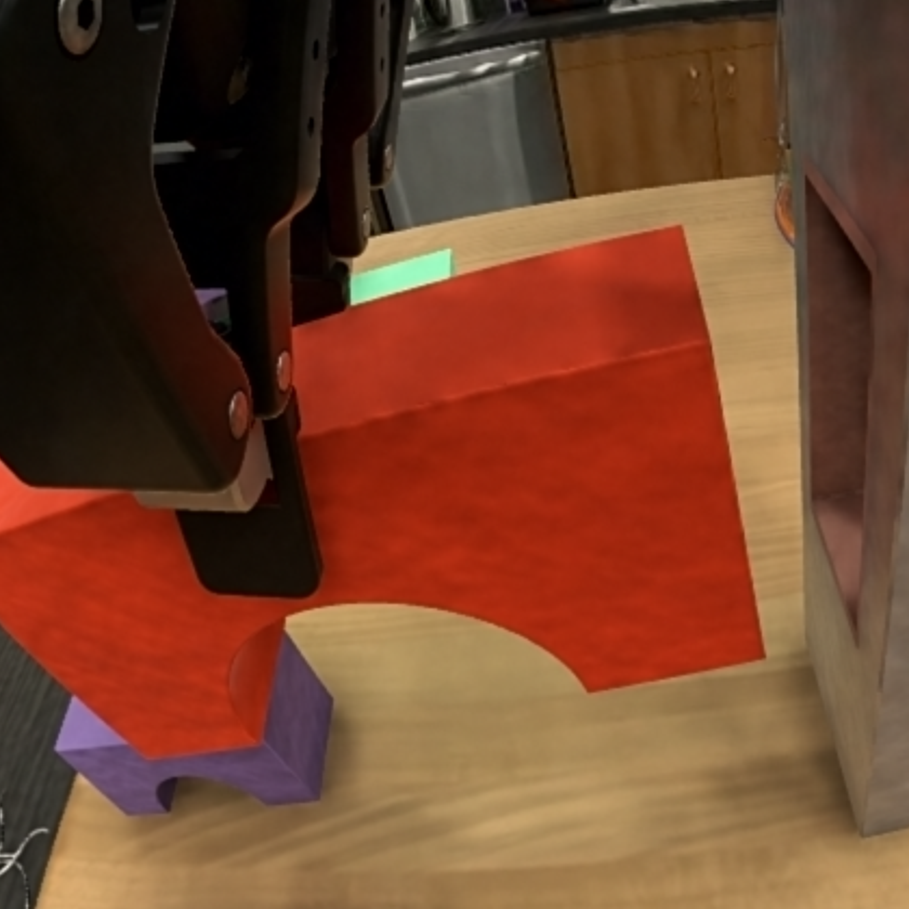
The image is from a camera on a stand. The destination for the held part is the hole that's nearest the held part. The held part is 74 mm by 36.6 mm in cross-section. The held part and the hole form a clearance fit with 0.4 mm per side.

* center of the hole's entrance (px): (834, 416)
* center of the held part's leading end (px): (727, 457)
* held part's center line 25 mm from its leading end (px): (587, 486)
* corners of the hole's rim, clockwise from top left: (804, 172), (872, 273), (856, 633), (811, 500)
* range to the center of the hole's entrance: 14.3 cm
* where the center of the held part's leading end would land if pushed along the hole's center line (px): (833, 440)
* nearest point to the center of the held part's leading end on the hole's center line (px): (724, 433)
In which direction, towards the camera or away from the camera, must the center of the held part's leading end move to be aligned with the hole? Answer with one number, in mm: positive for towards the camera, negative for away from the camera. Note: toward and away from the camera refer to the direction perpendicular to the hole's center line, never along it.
+4.4
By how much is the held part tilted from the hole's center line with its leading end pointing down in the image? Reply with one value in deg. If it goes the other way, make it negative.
-2
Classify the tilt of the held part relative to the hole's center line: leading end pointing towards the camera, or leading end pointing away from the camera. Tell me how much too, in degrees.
2° towards
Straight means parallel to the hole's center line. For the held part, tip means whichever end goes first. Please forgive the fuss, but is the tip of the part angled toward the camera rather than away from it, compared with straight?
Yes
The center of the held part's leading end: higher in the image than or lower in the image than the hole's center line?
lower
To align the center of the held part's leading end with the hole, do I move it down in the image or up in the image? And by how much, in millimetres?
4.2 mm up
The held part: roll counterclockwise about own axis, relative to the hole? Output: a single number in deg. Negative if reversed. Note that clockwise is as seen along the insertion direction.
-1
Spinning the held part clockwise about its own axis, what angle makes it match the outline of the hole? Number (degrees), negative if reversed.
-1
